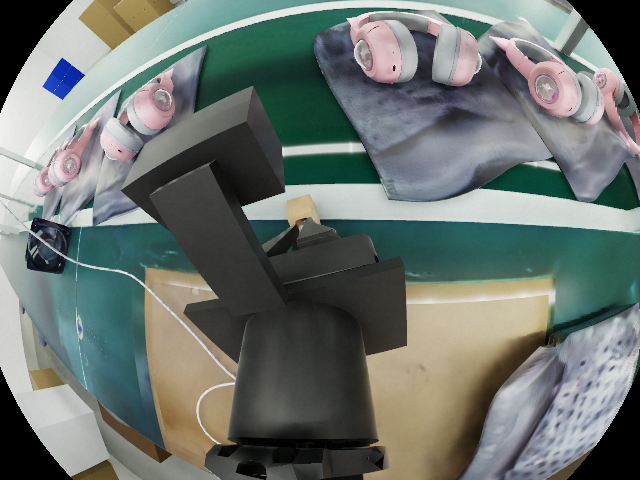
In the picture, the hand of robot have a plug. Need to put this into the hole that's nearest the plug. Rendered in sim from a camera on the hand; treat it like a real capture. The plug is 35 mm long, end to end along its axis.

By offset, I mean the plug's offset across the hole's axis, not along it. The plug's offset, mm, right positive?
2.6 mm
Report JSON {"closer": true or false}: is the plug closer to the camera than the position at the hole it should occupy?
{"closer": true}
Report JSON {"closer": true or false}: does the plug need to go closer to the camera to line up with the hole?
{"closer": false}
